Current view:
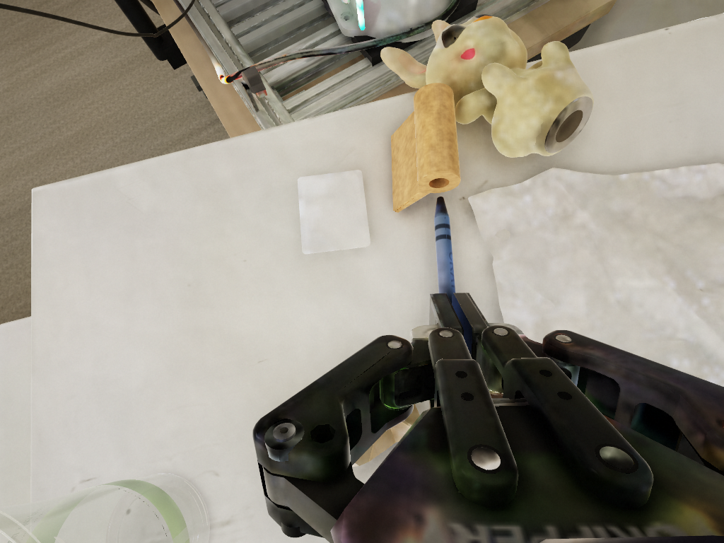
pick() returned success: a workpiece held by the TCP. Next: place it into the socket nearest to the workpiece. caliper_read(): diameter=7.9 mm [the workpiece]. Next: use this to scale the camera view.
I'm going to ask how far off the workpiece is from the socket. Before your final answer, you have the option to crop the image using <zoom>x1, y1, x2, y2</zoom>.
<zoom>380, 160, 500, 280</zoom>
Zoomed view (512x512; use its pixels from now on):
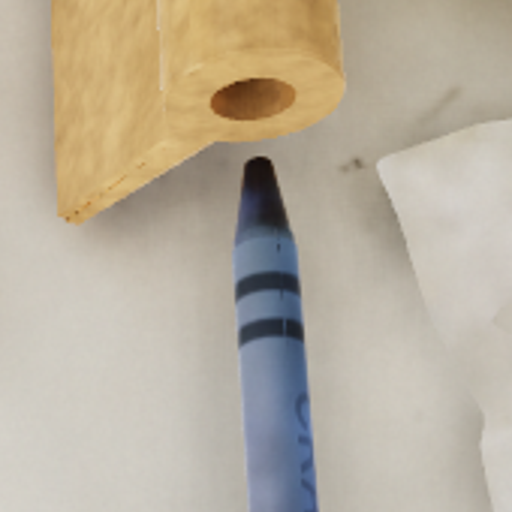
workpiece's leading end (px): [258, 161]
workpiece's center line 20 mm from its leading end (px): [268, 308]
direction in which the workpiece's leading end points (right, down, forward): [0.01, -0.94, 0.33]
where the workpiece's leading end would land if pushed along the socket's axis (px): [256, 132]
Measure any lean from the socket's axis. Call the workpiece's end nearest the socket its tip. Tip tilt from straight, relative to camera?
4° away from the camera.
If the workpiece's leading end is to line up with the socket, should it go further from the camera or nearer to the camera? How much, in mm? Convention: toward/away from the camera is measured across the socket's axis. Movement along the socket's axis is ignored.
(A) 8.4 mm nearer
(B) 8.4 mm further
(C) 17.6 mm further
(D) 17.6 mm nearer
A
